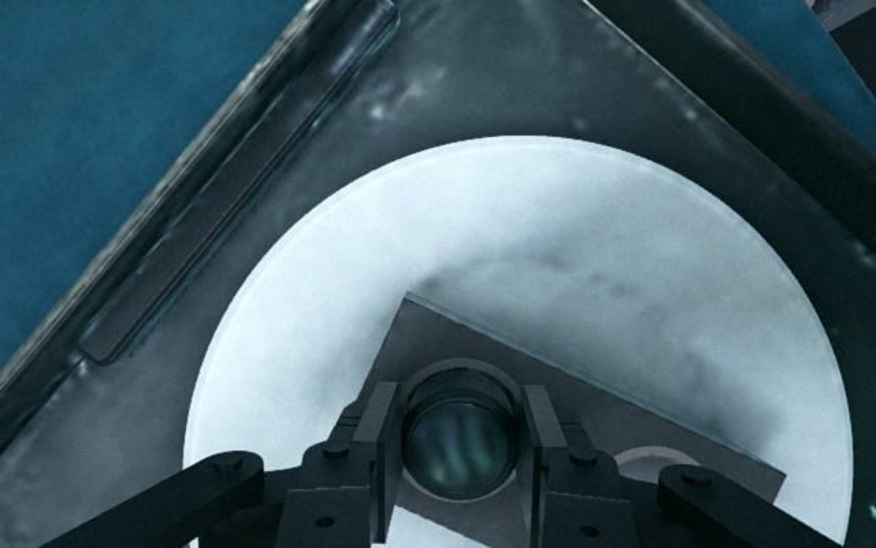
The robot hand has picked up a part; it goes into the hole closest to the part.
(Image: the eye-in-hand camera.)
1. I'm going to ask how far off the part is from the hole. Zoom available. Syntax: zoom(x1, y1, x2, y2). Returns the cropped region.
zoom(360, 290, 590, 520)
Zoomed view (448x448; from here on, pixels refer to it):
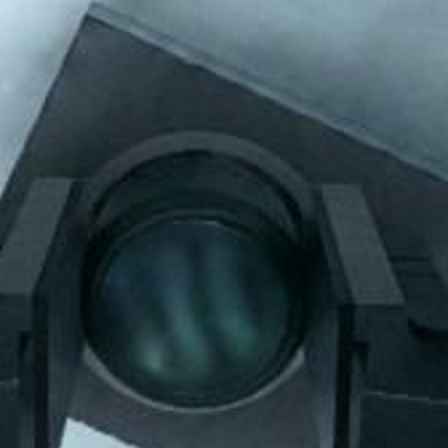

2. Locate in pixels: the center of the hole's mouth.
(196, 272)

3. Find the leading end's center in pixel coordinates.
(195, 256)

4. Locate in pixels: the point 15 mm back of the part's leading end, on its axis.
(193, 306)

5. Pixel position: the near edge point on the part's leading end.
(172, 158)

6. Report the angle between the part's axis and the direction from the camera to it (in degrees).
24°

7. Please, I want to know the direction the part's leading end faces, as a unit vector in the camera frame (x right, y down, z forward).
[0.05, -0.17, 0.98]

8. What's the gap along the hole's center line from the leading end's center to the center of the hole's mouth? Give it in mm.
3.5 mm

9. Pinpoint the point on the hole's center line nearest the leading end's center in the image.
(197, 279)

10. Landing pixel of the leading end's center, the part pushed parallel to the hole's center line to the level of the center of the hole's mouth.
(193, 249)

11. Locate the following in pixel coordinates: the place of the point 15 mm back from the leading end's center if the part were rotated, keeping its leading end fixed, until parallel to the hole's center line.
(202, 289)

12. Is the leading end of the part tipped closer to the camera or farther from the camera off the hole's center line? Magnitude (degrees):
Closer, 7°

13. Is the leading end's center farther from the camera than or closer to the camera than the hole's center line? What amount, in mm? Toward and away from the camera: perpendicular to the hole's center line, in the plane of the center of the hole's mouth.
Closer, 3.2 mm

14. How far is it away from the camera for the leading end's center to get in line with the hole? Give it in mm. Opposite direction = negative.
3.2

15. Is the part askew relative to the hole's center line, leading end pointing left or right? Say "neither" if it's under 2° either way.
Right

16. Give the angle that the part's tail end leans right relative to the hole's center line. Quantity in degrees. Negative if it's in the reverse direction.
-6
